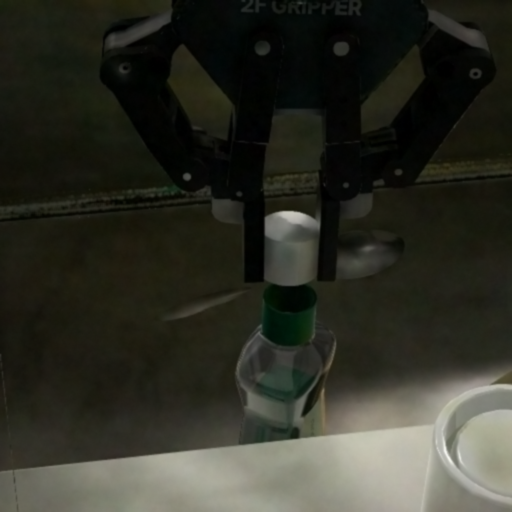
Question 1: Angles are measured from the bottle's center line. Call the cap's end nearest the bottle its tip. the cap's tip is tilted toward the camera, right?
yes

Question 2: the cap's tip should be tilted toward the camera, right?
no

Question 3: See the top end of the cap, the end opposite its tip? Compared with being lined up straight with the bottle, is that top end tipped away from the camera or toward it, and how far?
Away from the camera, 6 degrees.

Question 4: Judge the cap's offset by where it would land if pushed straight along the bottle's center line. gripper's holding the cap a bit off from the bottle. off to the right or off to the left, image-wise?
to the left

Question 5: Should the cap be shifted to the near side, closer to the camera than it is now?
Yes

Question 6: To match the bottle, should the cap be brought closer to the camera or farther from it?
Closer
